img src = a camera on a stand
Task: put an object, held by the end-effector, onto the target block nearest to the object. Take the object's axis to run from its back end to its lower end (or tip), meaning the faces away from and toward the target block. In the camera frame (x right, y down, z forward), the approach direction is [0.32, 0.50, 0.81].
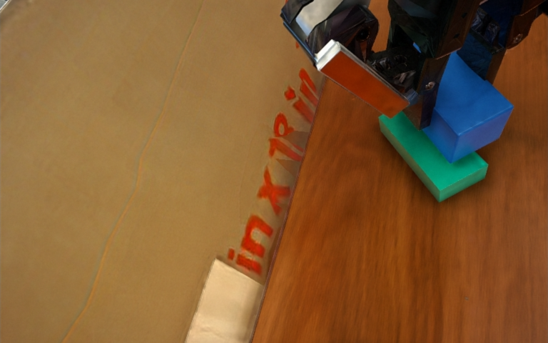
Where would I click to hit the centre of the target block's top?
[428, 138]
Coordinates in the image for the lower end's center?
[440, 112]
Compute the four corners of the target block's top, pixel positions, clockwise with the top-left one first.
[377, 116], [418, 93], [489, 164], [439, 191]
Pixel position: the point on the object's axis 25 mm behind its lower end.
[445, 84]
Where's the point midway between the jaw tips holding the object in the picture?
[441, 100]
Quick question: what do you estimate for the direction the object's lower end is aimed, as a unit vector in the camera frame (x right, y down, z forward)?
[0.27, 0.42, 0.86]
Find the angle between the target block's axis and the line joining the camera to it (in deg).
34 degrees
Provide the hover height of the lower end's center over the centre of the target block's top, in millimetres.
5 mm
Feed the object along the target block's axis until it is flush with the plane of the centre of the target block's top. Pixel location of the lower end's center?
[439, 117]
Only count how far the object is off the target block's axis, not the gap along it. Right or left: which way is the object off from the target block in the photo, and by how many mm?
Right, 5 mm
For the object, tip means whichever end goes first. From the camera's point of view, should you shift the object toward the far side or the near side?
The near side
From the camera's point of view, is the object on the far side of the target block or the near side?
The far side
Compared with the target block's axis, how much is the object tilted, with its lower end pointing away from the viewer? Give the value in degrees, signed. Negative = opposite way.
4
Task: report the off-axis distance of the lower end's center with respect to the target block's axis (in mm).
15 mm
